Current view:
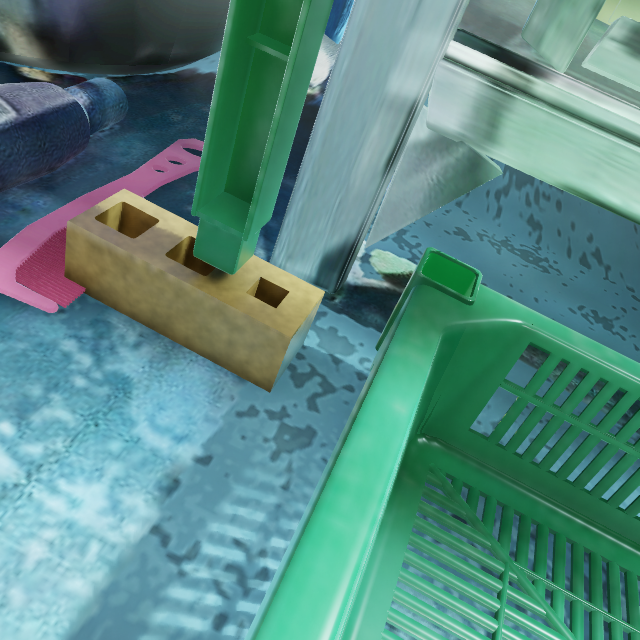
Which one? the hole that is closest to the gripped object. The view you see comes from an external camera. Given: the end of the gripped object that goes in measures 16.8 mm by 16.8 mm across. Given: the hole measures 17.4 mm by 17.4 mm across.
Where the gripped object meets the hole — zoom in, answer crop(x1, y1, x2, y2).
crop(90, 70, 350, 330)
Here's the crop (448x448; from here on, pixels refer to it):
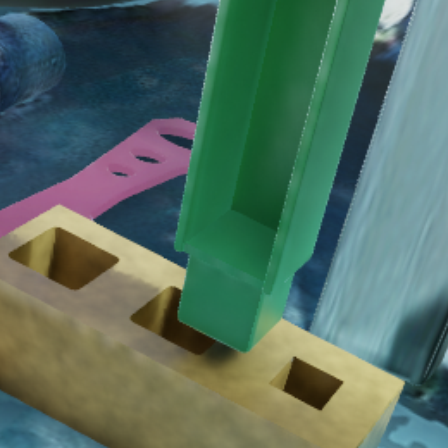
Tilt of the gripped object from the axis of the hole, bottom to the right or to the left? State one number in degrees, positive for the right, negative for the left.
1
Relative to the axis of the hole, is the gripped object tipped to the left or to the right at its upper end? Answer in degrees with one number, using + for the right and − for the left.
-1
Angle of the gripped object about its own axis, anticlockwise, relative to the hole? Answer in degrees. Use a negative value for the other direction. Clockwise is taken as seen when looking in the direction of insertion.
0
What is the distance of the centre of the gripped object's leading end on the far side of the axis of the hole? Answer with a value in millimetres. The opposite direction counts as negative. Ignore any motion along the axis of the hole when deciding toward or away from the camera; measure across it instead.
-5
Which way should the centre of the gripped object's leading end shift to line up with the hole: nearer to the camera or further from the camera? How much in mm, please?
Further, 5 mm
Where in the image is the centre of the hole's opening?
(184, 319)
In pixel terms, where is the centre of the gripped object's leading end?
(229, 321)
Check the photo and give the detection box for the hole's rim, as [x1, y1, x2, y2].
[126, 284, 239, 356]
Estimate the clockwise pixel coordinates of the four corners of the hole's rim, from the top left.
(126, 318), (170, 284), (239, 319), (199, 356)
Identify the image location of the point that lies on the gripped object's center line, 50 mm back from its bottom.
(283, 98)
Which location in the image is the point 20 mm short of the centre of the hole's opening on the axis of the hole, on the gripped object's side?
(202, 241)
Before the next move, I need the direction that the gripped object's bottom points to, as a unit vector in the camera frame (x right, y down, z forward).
[-0.29, 0.72, 0.63]
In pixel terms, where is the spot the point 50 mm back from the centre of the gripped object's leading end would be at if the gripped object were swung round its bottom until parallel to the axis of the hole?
(287, 99)
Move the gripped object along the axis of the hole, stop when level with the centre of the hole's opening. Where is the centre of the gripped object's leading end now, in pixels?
(224, 342)
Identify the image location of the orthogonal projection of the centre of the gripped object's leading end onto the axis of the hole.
(189, 297)
